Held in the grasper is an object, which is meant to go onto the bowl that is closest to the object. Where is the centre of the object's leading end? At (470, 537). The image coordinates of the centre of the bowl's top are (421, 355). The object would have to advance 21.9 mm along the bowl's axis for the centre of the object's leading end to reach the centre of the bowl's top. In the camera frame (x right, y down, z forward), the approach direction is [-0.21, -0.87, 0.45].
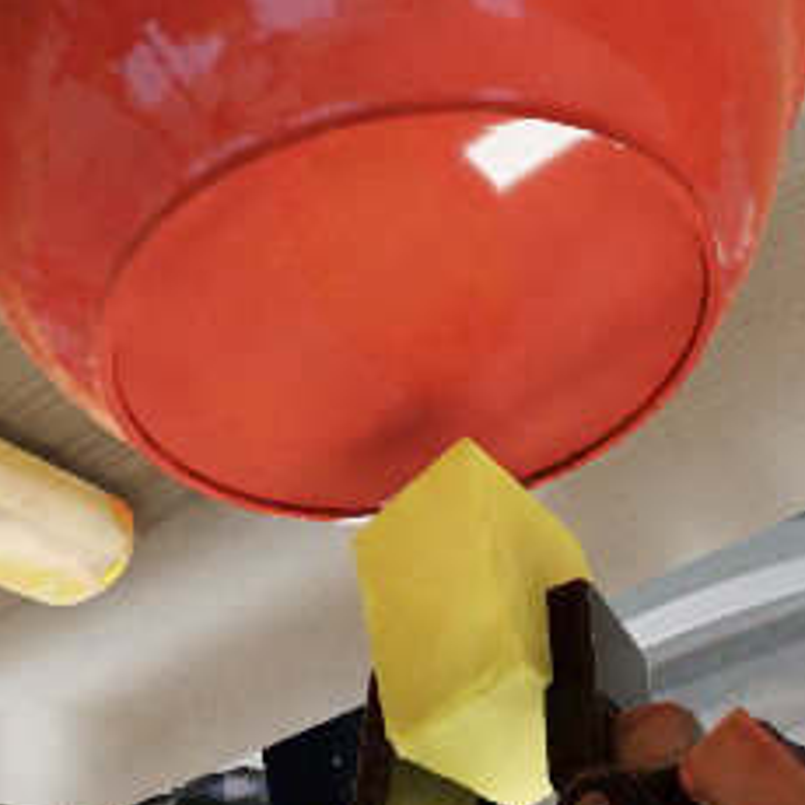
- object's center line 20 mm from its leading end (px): (495, 645)
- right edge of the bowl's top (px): (705, 296)
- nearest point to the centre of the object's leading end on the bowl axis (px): (446, 473)
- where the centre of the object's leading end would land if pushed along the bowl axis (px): (446, 427)
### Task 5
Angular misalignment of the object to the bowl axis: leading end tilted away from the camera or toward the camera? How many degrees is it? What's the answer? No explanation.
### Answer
4° away
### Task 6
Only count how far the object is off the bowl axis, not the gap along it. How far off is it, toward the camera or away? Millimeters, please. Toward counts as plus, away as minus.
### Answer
-21.1 mm
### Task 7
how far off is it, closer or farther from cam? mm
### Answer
farther, 21.1 mm
